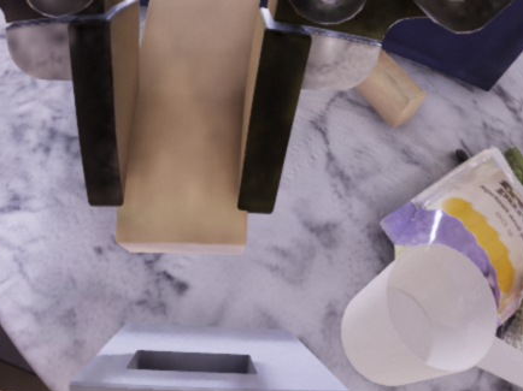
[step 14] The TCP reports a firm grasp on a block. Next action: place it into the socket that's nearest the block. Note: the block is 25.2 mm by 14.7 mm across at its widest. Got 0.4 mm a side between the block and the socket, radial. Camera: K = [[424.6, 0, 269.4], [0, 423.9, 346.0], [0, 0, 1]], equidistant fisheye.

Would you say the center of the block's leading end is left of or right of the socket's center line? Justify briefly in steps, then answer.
Leading end at x=182, y=248, socket at x=192, y=361
Gap along the axis ≈ 23.4 mm
Pushed straight in, it lands at x=177, y=359
Its miss has a component of 15.0 px left
Scale that way ≈ 4.69 px/mm
Offset = 15.0 / 4.69 = 3.2 mm
Answer: Left
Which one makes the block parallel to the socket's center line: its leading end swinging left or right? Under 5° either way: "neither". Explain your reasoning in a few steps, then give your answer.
Leading end at x=182, y=248
50 mm back along its center line: x=200, y=45
If it were straight, that would be at x=205, y=28
The difference has a component of 3.1 px left
At about 4.44 px/mm, that's 3.1 / 4.44 = 0.7 mm
Its back end leans asin(0.7 / 50) = 1° that way, so its leading end points right
Answer: neither
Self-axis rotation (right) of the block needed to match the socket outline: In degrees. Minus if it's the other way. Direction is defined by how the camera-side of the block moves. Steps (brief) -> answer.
Across its leading end, its midline runs from x=122, y=247 to x=243, y=250
Matched to the socket, that would run from x=122, y=247 to x=243, y=251
So it's rolled about 2° left
Answer: 2
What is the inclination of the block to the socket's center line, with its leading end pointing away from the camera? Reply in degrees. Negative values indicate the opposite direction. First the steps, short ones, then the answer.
Leading end at x=182, y=248
50 mm back along its center line: x=200, y=45
If it were straight, that would be at x=205, y=28
The difference has a component of 14.8 px farther from the camera
At about 1.94 px/mm, that's 14.8 / 1.94 = 7.6 mm
Its back end leans asin(7.6 / 50) = 9° that way, so its leading end points closer to the camera
Answer: -9
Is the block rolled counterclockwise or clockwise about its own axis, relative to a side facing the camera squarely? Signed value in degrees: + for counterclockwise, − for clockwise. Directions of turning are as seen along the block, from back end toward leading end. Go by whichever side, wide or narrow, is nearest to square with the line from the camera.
-5
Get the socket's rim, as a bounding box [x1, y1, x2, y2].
[125, 349, 257, 374]
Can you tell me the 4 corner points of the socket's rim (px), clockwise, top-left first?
x=137, y=349, x=249, y=354, x=257, y=374, x=125, y=368
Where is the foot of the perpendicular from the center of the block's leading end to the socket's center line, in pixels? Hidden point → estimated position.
x=198, y=249
